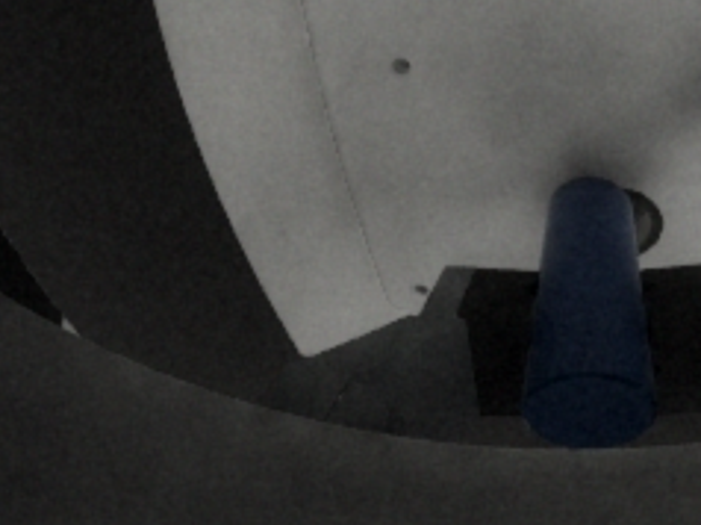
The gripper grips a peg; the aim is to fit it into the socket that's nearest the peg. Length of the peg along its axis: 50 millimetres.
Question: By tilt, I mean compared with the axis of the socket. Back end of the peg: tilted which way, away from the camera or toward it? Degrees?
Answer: Toward the camera, 10.6°

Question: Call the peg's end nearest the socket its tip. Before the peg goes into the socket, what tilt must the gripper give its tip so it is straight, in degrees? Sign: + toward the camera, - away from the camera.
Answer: +10.6°

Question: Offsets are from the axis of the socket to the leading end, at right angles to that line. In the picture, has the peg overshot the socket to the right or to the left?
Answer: It has overshot to the left.

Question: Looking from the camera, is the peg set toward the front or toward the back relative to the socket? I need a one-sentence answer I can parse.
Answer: It is set toward the front.
